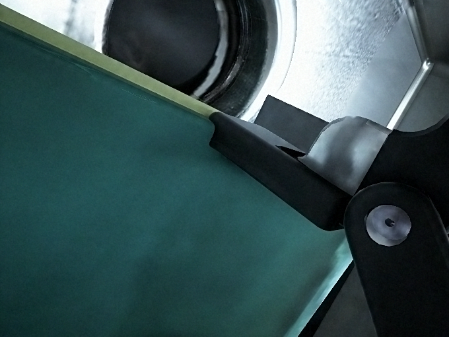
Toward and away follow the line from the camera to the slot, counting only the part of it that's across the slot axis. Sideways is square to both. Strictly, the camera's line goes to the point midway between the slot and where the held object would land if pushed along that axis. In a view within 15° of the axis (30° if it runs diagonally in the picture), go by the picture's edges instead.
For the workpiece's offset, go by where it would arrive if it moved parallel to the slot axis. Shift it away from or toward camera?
Away

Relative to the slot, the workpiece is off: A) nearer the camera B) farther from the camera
A

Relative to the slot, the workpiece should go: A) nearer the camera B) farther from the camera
B

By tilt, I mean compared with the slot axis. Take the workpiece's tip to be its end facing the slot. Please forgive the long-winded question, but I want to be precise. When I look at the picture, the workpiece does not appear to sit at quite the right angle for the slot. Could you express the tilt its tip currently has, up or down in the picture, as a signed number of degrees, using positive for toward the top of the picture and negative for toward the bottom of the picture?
-17°

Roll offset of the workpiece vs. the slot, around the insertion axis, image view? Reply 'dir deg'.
cw 4

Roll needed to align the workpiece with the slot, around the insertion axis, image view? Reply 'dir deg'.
ccw 4

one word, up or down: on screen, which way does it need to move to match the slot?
down

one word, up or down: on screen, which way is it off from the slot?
up

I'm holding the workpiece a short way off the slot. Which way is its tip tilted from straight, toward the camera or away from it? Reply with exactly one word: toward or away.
toward

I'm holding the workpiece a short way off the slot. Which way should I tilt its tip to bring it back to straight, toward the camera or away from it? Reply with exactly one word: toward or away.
away
